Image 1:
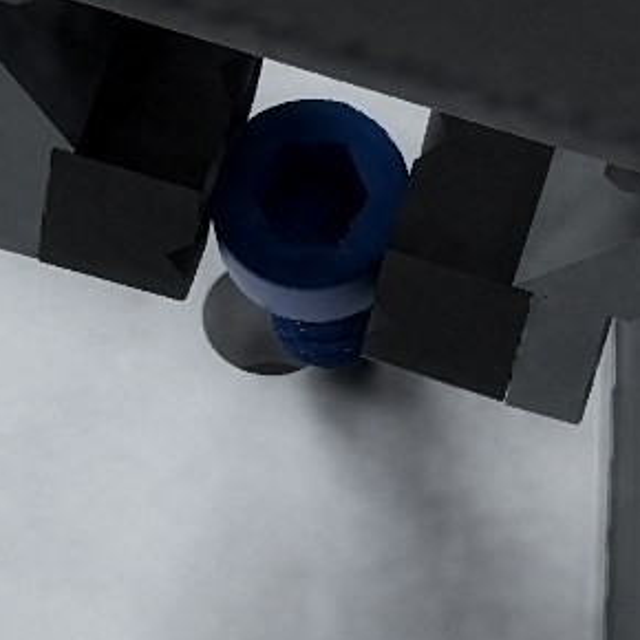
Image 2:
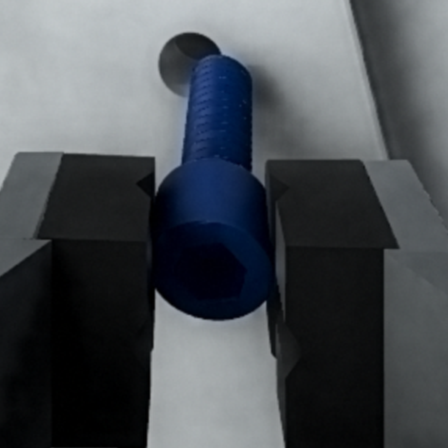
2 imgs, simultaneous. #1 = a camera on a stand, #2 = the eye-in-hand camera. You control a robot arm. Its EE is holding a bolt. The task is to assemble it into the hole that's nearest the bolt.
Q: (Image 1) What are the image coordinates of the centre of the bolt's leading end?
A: [332, 310]

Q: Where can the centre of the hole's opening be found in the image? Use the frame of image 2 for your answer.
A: [191, 66]

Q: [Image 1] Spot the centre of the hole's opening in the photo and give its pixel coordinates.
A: [271, 315]

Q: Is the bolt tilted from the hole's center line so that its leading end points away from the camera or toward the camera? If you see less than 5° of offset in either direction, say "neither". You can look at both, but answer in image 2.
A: toward

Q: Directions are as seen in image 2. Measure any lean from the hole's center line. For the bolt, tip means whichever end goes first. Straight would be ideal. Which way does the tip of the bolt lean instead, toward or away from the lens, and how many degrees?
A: Toward the lens, 15°

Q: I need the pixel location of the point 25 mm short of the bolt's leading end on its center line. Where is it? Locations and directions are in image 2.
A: [211, 243]

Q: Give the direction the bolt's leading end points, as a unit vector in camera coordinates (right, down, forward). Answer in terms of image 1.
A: [0.03, 0.24, 0.97]

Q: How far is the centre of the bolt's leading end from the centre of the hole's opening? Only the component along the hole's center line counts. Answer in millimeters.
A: 3 mm

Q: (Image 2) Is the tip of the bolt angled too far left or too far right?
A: Too far left

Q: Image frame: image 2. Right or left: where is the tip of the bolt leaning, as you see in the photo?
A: left

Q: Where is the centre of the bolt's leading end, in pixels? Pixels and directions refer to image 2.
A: [221, 79]

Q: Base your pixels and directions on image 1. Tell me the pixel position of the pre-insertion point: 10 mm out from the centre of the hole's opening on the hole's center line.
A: [271, 237]

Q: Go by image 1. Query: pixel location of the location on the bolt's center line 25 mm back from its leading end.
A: [312, 207]

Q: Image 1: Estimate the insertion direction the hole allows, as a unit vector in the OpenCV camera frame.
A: [-0.03, 0.49, 0.87]

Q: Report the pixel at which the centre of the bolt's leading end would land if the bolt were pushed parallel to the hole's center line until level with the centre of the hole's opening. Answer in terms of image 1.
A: [331, 333]

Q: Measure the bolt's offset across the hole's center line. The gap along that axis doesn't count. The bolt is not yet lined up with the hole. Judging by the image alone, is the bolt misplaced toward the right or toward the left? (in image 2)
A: Toward the right

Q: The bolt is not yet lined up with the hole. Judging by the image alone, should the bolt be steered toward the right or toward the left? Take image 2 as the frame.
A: Toward the left

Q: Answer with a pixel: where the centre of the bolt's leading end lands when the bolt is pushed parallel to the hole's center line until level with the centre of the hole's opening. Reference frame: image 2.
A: [222, 70]
